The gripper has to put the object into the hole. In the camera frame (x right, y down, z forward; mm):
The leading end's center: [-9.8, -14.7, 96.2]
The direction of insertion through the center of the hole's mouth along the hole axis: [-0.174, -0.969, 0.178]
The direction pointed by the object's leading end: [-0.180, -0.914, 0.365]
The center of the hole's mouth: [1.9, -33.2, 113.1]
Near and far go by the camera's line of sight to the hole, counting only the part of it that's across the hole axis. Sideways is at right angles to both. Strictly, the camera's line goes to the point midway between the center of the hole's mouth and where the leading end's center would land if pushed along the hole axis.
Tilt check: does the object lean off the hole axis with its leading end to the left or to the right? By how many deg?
Left, 1 deg

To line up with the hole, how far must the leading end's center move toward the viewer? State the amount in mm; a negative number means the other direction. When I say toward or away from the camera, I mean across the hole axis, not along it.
-13.8

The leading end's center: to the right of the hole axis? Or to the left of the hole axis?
Left

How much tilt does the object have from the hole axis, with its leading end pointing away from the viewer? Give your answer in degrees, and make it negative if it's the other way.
11
